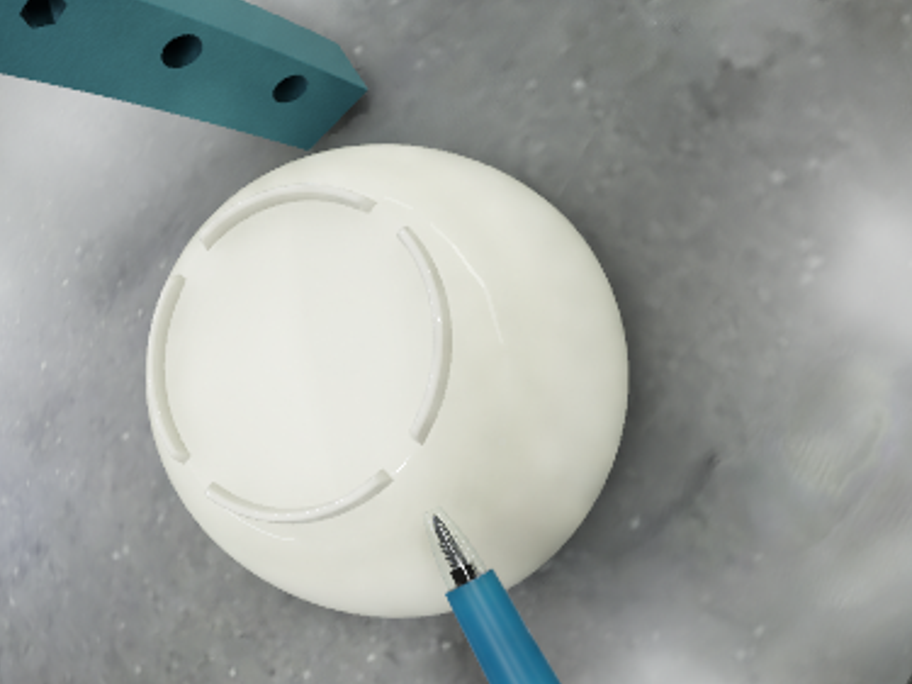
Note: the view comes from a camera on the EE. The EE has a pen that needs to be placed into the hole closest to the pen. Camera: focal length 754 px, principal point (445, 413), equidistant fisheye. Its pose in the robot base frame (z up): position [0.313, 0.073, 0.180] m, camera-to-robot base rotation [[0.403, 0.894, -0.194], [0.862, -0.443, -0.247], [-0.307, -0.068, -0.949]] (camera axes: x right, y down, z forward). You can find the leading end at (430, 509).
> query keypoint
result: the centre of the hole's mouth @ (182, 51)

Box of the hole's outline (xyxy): [161, 34, 202, 68]
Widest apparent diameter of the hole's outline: 44 px
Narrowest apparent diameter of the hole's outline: 30 px
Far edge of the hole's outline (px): (188, 64)
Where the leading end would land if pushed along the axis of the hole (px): (191, 52)
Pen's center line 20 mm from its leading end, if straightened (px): (484, 606)
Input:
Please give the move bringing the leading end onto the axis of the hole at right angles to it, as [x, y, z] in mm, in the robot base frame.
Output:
[0.1, -1.2, 2.5]
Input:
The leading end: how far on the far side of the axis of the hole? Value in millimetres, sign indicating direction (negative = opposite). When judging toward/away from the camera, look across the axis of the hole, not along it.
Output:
2.0
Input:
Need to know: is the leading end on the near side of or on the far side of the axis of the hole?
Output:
Far side
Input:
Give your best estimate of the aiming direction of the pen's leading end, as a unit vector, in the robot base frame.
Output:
[-1.00, -0.06, 0.05]
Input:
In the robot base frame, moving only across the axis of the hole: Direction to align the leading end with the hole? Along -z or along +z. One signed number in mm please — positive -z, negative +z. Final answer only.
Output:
-2.5
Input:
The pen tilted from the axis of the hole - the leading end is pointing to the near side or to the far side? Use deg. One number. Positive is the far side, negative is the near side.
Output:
-3
